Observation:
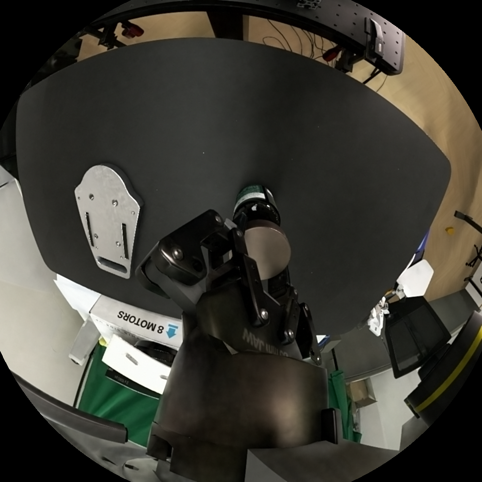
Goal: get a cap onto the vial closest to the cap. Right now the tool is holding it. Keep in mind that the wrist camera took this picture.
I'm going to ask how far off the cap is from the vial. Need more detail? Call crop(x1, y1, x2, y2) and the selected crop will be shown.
crop(180, 160, 320, 300)
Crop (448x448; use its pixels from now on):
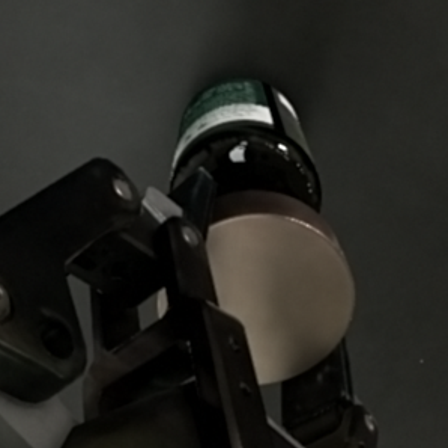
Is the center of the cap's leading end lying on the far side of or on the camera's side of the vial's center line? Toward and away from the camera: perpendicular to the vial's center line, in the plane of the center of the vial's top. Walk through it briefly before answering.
Leading end at (252, 276), vial at (249, 234)
Gap along the axis ≈ 43.7 mm
Pushed straight on, it lands at (246, 208)
Its miss has a component of 26.6 px towards the camera
Scale that way ≈ 2.4 px/mm
Offset = 26.6 / 2.4 = 11.1 mm
Answer: Camera's side
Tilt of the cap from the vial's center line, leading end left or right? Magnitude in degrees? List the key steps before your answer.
Leading end at (252, 276)
10 mm back along its center line: (254, 292)
If it were straight, that would be at (254, 295)
The difference has a component of 0.5 px right
At about 3.53 px/mm, that's 0.5 / 3.53 = 0.1 mm
Its tail end leans asin(0.1 / 10) = 1° that way, so its leading end points left
Answer: Left, 1 degree
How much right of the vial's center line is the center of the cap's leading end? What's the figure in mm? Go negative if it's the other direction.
0.0
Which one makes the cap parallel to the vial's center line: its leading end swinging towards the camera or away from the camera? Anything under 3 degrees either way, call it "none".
Towards
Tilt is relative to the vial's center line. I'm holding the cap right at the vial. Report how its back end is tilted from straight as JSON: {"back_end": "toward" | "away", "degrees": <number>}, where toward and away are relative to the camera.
{"back_end": "toward", "degrees": 5}
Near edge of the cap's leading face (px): (244, 190)
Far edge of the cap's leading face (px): (259, 350)
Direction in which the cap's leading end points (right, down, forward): [0.03, -0.45, 0.89]
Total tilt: 5 degrees
